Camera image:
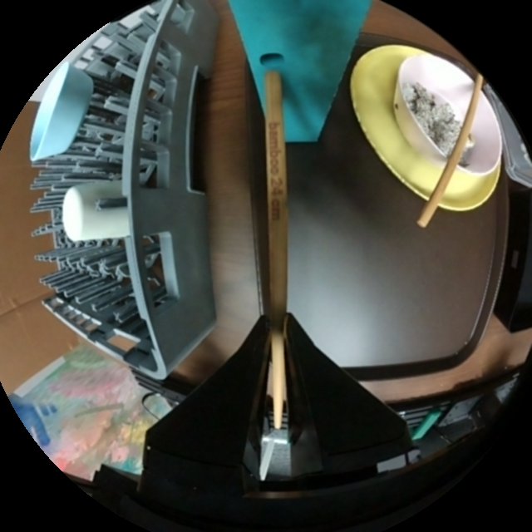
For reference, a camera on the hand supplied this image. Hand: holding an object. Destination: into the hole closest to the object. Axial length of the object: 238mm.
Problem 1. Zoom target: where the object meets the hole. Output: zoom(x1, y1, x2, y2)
zoom(210, 20, 310, 120)
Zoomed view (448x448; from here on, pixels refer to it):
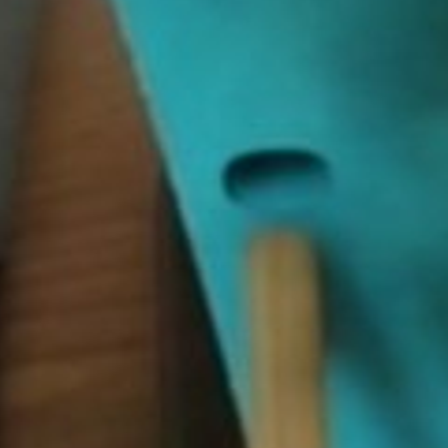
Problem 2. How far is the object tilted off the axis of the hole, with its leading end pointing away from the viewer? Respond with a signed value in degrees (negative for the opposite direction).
-4
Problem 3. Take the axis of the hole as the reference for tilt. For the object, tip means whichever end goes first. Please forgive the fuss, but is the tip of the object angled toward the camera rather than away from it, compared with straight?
Yes
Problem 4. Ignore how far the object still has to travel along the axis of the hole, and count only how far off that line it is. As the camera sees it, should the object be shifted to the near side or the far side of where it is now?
the near side
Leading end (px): (278, 239)
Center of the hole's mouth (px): (276, 180)
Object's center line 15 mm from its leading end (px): (284, 350)
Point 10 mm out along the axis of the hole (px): (283, 249)
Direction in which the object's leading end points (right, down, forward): [-0.03, -0.95, -0.31]
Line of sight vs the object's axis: 53 degrees
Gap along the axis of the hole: 1.4 mm
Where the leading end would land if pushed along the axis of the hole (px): (277, 230)
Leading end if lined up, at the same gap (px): (277, 189)
